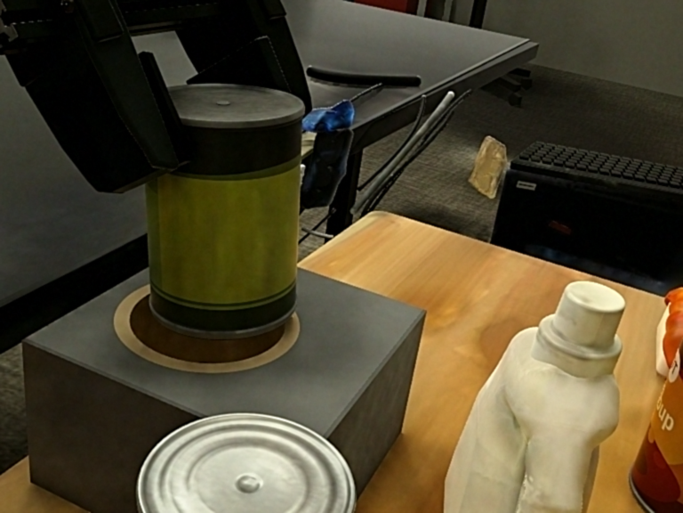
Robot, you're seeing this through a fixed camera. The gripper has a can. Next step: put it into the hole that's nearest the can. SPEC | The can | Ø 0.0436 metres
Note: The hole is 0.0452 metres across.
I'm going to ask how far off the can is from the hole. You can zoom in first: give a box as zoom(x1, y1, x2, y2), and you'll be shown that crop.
zoom(10, 40, 420, 450)
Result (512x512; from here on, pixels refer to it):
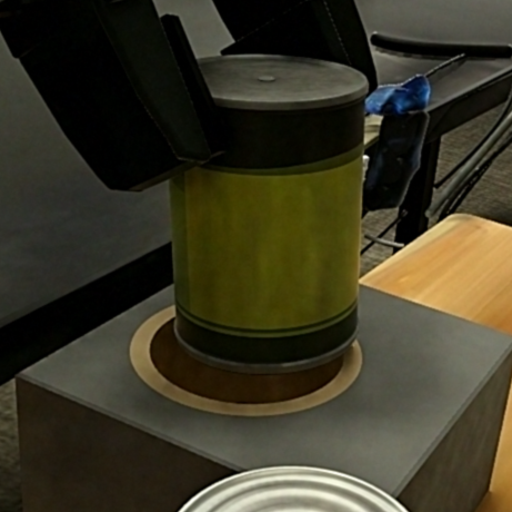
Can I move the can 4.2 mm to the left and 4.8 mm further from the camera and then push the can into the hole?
No. That move goes the wrong way. Tilt the can's rear end 4 degrees to the right and 2 degrees nearer to the camera, pivoting on its bottom. Shift the can 4.2 mm to the left and 4.8 mm nearer to the camera. Then slide it straight in.
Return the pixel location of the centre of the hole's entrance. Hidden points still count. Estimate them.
[248, 348]
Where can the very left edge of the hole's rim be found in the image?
[150, 343]
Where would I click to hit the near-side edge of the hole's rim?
[243, 404]
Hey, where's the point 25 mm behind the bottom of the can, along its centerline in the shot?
[267, 231]
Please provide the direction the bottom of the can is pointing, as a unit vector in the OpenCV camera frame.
[-0.06, 0.91, 0.41]
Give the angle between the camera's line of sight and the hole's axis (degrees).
58
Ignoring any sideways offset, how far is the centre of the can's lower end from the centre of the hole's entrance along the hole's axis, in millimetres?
3.0 mm
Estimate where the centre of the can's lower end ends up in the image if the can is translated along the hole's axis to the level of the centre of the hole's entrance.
[267, 339]
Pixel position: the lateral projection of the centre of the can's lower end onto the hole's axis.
[249, 337]
